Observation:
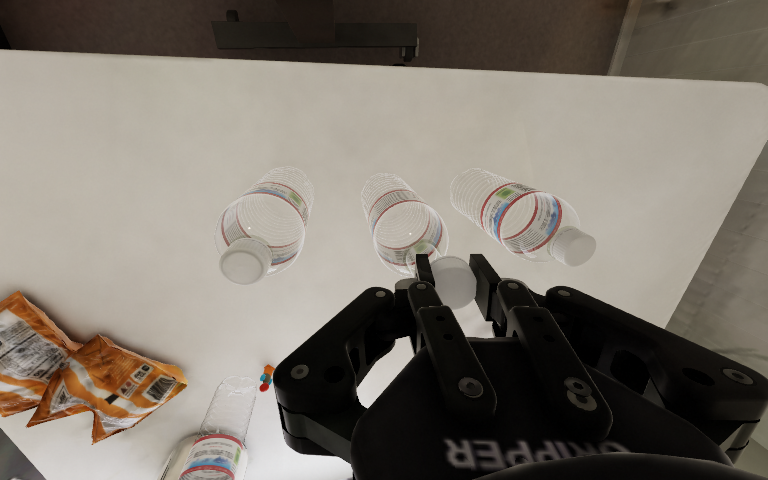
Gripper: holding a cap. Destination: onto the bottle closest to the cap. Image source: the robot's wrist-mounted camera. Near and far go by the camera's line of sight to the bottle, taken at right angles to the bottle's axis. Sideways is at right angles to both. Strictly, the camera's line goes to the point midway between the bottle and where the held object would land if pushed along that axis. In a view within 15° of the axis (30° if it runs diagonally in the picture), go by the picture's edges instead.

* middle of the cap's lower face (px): [447, 277]
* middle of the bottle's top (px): [422, 257]
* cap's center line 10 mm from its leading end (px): [451, 285]
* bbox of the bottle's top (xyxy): [402, 240, 441, 274]
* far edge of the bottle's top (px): [431, 271]
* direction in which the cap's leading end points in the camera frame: [0.04, -0.33, 0.94]
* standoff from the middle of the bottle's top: 4.36 cm
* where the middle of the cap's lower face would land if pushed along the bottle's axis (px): [425, 246]

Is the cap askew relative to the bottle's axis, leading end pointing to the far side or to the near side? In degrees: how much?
far side, 10°

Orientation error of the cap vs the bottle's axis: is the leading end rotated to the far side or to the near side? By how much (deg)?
far side, 10°

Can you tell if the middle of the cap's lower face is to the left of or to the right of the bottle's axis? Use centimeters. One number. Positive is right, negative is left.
0.71

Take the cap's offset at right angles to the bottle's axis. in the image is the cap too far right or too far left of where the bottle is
too far right

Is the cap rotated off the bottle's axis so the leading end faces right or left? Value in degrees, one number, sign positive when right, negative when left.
7

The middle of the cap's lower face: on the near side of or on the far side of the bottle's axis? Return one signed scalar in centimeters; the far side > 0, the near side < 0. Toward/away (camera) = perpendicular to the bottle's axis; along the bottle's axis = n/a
-0.67

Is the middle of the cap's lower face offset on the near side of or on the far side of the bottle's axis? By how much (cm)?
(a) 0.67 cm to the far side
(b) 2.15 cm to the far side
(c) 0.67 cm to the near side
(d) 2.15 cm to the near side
c
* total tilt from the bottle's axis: 13°
